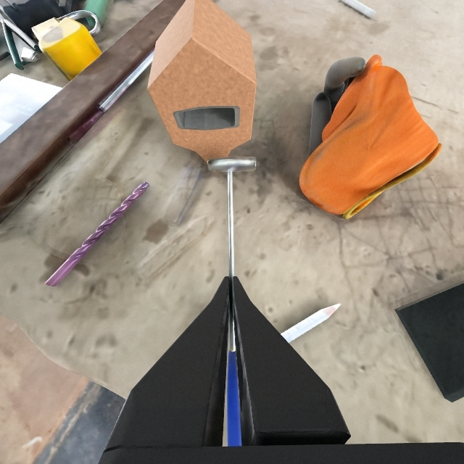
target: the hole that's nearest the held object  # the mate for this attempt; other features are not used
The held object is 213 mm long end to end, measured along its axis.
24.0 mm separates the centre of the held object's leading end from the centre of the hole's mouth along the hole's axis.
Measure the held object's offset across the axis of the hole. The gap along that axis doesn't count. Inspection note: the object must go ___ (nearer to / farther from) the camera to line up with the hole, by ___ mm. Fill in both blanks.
Nearer to, 12.5 mm
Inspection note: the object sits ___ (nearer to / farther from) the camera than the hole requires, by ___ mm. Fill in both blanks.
Farther from, 12.5 mm
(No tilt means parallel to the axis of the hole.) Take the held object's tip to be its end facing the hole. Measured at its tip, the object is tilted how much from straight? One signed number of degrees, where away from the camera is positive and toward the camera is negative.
-8.6°
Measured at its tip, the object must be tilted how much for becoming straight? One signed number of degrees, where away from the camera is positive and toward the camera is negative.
+8.6°
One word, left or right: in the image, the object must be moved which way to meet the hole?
left
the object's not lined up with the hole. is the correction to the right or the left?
to the left
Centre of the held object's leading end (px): [231, 157]
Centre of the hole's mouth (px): [207, 119]
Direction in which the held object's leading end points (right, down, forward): [-0.02, -0.99, 0.14]
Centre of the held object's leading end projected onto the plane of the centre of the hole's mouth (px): [230, 134]
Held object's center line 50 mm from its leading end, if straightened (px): [234, 215]
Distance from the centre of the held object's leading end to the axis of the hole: 22.4 mm
